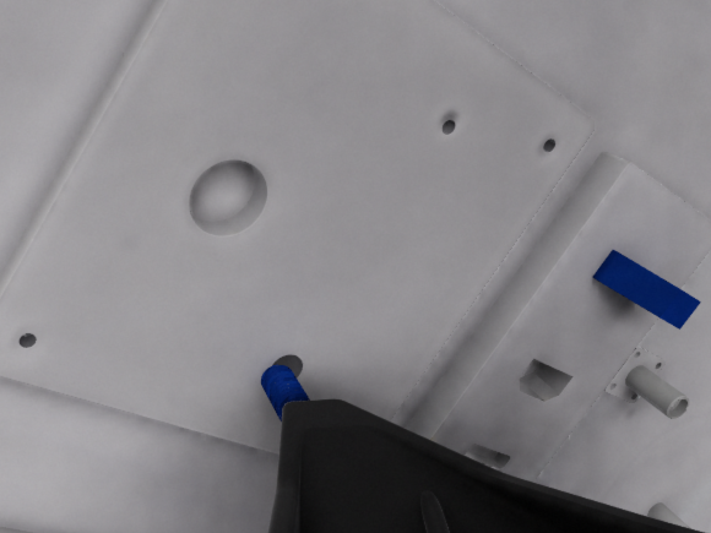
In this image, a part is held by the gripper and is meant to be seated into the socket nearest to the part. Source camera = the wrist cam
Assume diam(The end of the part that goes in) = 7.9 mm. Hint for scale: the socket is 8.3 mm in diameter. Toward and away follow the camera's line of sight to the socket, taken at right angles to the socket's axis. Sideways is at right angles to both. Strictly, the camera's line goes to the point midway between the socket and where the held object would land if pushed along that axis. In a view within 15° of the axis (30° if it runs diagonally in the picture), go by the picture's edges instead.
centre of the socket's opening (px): x=286, y=370
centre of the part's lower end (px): x=276, y=378
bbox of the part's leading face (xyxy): [260, 363, 292, 393]
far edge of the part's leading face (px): x=284, y=390
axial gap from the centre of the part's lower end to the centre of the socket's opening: 2 mm
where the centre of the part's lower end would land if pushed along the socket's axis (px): x=274, y=374
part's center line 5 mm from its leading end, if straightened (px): x=285, y=392
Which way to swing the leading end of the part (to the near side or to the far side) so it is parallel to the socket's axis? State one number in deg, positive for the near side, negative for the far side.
8
